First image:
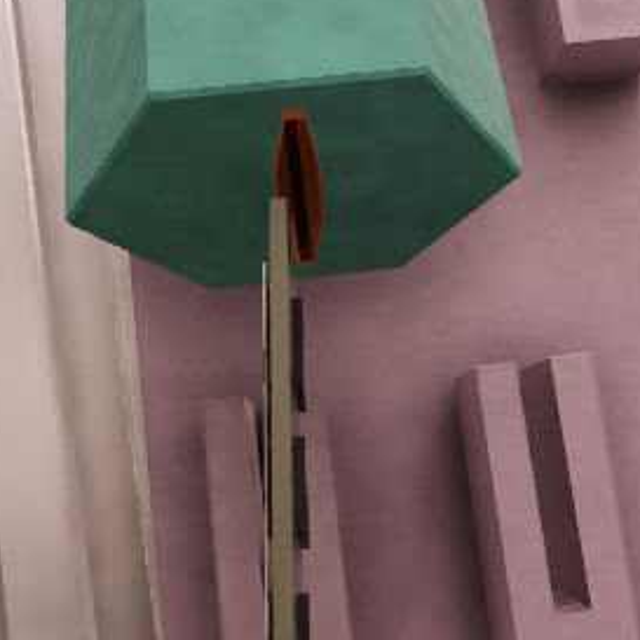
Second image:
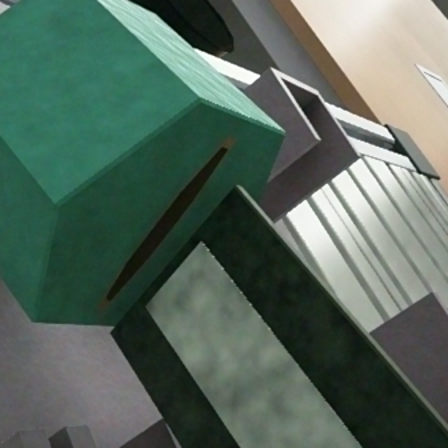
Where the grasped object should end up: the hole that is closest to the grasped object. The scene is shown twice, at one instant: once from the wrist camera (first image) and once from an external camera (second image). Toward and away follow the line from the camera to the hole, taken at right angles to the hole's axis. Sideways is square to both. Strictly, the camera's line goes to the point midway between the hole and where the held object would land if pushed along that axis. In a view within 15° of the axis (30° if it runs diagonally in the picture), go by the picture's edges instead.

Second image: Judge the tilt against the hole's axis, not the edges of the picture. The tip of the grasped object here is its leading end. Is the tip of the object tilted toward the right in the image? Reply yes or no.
yes
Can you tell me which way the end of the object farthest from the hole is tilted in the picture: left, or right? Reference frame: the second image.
Left
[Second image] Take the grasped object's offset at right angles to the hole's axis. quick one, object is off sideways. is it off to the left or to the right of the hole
to the left
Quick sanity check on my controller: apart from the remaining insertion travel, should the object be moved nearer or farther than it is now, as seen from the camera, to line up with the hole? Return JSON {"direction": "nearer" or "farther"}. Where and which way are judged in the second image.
{"direction": "farther"}
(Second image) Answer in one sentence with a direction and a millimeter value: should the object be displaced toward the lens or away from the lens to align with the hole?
It should be displaced 1.6 mm away from the lens.
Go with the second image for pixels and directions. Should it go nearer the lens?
No
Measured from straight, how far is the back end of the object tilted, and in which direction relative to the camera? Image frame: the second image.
3.7°, toward the camera
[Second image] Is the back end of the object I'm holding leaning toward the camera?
Yes.
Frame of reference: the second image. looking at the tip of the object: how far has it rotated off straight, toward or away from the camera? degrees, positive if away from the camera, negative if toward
+3.7°
